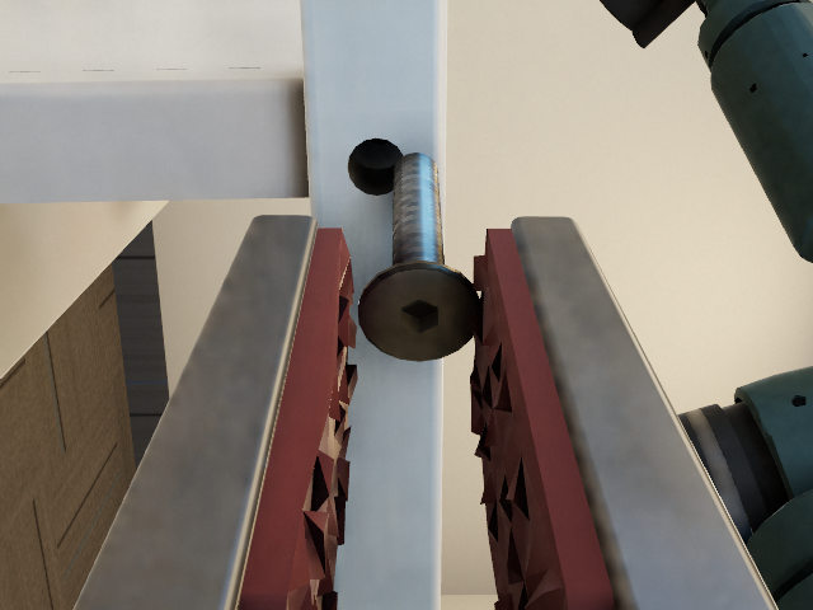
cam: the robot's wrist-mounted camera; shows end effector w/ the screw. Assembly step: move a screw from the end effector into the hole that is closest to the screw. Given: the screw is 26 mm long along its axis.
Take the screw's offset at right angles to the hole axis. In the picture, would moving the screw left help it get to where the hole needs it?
Yes
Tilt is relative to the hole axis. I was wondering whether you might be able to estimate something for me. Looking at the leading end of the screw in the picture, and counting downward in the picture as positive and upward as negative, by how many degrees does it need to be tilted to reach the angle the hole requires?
+14°
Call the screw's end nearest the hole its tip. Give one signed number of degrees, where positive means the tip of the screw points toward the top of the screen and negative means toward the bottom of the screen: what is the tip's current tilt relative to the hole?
14
